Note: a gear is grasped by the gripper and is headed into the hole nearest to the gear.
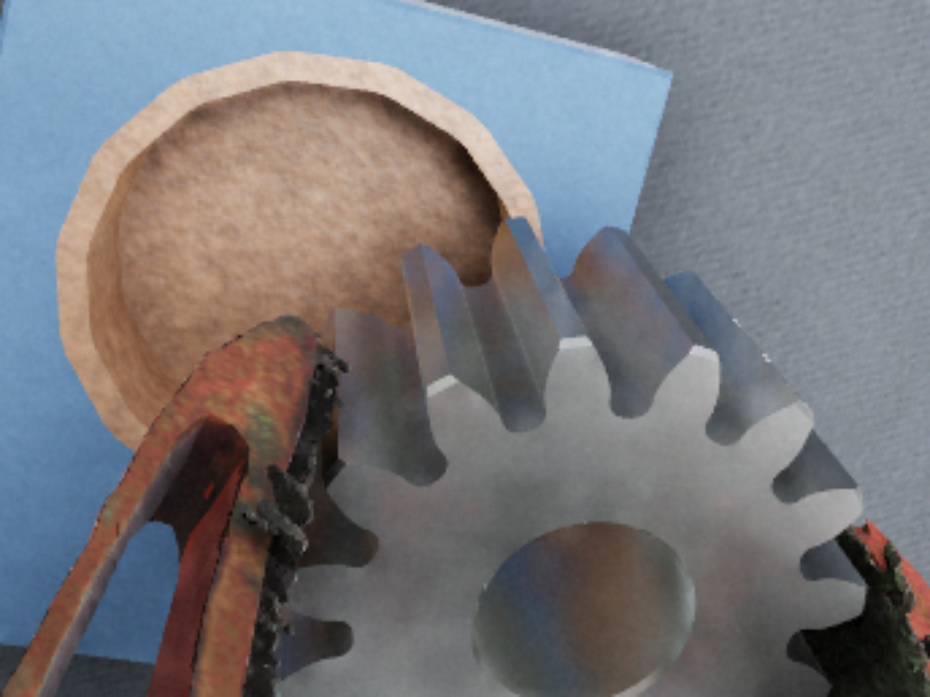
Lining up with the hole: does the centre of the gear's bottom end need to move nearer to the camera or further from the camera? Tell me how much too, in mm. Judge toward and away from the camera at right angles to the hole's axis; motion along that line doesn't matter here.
9.8 mm nearer
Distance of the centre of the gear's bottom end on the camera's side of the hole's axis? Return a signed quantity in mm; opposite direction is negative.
-9.8
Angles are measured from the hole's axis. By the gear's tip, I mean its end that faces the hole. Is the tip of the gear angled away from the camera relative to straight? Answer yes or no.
no
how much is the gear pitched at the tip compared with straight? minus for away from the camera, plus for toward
+6°
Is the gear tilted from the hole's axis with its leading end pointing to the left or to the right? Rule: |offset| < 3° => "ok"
ok
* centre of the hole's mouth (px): [311, 295]
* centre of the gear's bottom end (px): [525, 441]
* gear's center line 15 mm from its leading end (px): [557, 537]
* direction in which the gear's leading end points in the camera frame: [-0.20, -0.33, 0.92]
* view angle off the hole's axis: 16°
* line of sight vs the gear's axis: 31°
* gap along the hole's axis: 20.0 mm
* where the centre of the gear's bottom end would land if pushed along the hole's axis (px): [501, 365]
